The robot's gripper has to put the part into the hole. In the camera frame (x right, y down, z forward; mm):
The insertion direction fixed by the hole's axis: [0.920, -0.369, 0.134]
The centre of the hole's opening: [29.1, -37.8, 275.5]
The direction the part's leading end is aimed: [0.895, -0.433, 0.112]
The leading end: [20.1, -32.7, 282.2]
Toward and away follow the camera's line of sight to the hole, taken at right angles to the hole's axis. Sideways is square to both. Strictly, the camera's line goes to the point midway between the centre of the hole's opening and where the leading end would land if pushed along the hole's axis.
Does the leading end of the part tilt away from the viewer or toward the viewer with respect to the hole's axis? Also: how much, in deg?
Toward, 0.9°
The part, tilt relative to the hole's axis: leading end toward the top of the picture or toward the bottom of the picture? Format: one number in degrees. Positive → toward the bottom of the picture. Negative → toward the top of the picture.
-4.0
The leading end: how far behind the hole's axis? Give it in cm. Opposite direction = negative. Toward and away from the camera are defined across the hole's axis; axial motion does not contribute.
+0.79
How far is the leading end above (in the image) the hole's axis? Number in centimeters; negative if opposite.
-0.21
